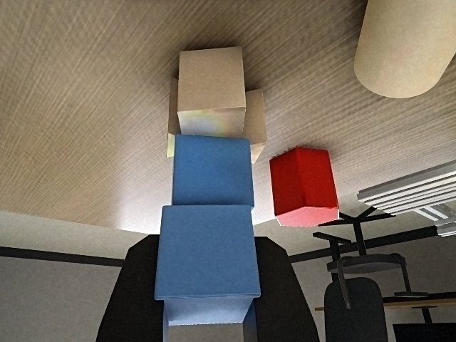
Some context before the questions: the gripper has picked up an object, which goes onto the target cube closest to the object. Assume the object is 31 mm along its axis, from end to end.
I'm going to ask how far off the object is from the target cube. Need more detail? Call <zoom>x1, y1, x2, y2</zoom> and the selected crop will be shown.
<zoom>70, 122, 290, 342</zoom>
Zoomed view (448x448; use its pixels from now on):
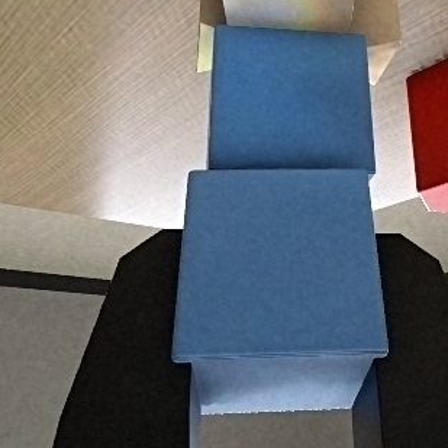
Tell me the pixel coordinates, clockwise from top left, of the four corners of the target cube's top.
(207, 167), (378, 173), (343, 218), (203, 215)
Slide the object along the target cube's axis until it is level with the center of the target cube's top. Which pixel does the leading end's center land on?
(277, 185)
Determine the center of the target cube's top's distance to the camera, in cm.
13.0 cm
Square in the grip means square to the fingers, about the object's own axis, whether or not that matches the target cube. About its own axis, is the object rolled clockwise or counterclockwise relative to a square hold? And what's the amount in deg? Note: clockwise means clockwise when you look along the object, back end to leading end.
Counterclockwise, 1°
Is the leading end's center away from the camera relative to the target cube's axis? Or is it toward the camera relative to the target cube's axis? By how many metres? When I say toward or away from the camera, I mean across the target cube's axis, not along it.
Toward, 0.0069 m
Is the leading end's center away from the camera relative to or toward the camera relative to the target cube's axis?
Toward
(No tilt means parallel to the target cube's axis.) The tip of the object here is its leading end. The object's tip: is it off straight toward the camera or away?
Away, by 14°.
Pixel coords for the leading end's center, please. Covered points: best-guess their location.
(277, 211)
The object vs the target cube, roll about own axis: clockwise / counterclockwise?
Counterclockwise
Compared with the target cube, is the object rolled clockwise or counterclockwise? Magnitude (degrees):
Counterclockwise, 6°
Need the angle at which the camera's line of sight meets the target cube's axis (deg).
73°
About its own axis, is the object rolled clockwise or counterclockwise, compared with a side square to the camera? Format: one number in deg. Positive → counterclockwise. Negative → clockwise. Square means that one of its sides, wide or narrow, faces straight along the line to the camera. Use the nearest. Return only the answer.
-1
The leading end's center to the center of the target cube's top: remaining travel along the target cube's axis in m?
0.0051 m
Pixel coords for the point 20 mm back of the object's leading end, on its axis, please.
(278, 318)
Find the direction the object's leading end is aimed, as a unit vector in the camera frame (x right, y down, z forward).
[-0.05, -0.77, 0.64]
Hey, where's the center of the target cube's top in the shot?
(283, 196)
